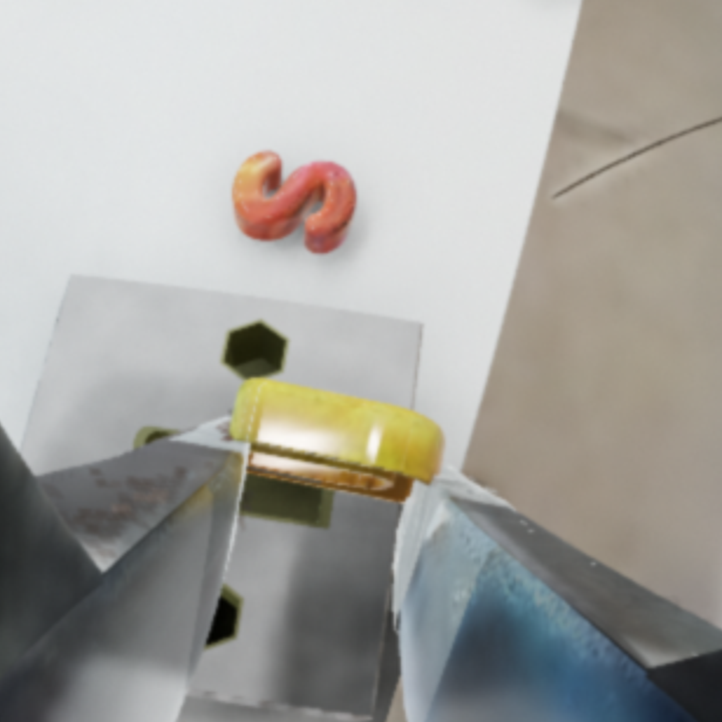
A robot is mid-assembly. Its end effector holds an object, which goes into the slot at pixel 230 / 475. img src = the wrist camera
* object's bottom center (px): (325, 460)
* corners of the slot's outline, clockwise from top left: (147, 429), (328, 457), (317, 523), (133, 494)
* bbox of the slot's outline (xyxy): [133, 429, 328, 523]
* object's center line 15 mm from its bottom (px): (340, 435)
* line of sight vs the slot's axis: 18°
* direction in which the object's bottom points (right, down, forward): [-0.11, 0.11, 0.99]
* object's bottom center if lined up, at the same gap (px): (224, 436)
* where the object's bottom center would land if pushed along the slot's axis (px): (319, 496)
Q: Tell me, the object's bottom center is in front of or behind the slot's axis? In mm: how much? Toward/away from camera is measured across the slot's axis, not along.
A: 3.3 mm in front
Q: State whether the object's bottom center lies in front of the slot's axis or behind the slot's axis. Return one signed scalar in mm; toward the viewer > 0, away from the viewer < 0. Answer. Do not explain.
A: 3.3
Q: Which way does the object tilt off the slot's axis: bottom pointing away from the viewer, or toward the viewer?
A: away
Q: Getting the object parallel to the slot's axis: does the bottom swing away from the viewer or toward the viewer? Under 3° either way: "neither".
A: toward
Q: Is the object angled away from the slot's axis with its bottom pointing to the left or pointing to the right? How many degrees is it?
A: 3° left
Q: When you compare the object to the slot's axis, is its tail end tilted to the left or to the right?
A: right
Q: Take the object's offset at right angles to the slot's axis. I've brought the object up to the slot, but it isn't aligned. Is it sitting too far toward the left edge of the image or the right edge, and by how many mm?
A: The right edge, 12.8 mm
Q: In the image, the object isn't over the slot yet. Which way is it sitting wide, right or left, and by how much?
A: Right, 12.8 mm
